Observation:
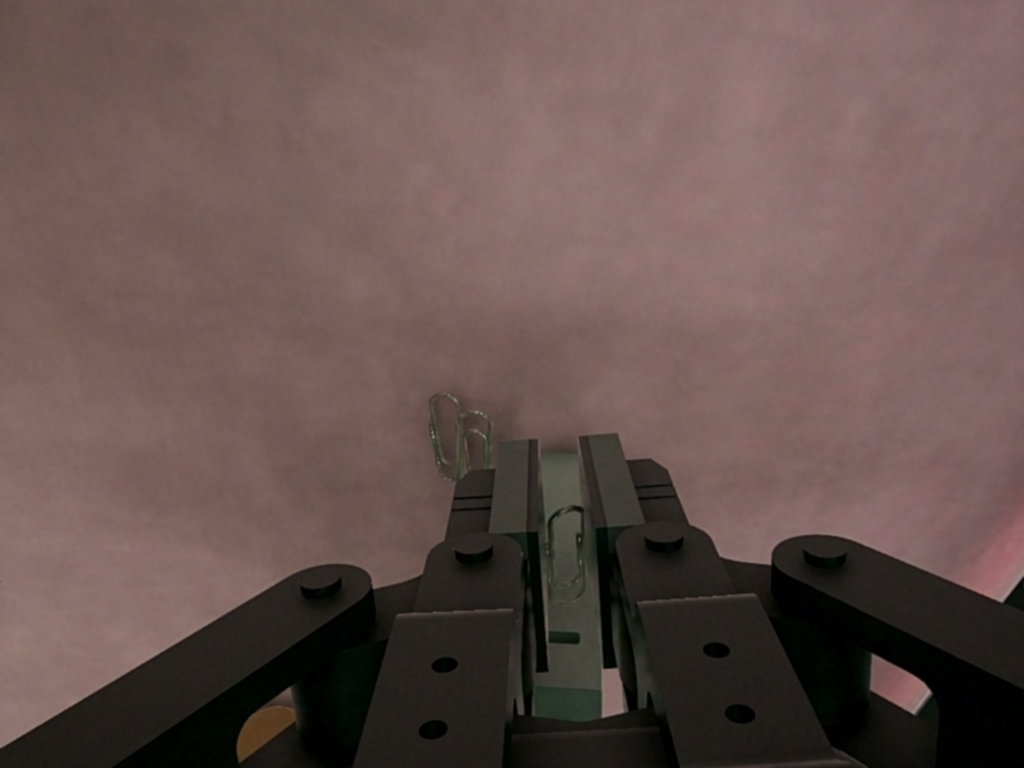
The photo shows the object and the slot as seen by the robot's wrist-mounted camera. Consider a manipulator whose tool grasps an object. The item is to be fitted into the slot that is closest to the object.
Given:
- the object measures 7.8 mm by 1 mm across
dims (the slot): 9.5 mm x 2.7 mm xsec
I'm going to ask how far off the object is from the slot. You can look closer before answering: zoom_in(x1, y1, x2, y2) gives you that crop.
zoom_in(460, 480, 670, 690)
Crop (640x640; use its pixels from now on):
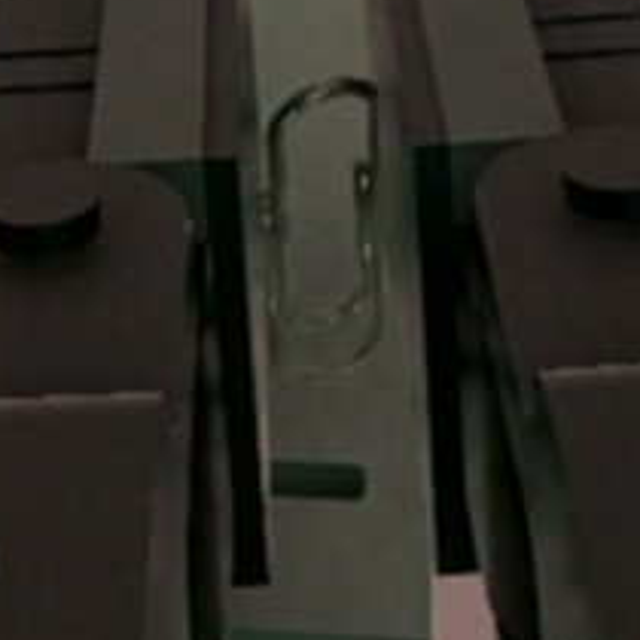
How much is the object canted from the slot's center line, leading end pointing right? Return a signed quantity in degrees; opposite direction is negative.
1
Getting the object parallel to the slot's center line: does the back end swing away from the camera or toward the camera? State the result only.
away
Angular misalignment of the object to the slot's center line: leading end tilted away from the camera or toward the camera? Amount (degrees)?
away, 3 degrees
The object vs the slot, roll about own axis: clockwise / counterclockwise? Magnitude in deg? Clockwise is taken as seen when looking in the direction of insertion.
counterclockwise, 25 degrees
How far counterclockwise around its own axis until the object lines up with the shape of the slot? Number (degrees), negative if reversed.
-25
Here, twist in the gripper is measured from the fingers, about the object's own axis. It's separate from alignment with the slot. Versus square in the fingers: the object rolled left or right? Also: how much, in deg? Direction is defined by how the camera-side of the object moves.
right, 19 degrees
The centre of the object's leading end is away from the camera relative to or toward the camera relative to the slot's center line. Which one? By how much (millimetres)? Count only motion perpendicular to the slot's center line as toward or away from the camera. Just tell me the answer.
away, 0.3 mm
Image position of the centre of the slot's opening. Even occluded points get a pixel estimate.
(292, 479)
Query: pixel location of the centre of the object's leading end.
(331, 376)
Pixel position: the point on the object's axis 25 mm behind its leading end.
(318, 125)
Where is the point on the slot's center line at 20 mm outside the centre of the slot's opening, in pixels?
(284, 283)
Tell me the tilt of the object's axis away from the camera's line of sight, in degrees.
32 degrees
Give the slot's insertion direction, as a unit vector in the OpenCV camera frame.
[0.05, 0.75, 0.66]
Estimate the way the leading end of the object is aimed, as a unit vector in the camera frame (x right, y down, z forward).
[0.07, 0.71, 0.70]
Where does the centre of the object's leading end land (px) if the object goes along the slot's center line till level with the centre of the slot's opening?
(333, 474)
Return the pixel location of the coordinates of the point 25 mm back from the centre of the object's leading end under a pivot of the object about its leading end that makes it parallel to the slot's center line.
(325, 105)
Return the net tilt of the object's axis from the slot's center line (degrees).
3 degrees
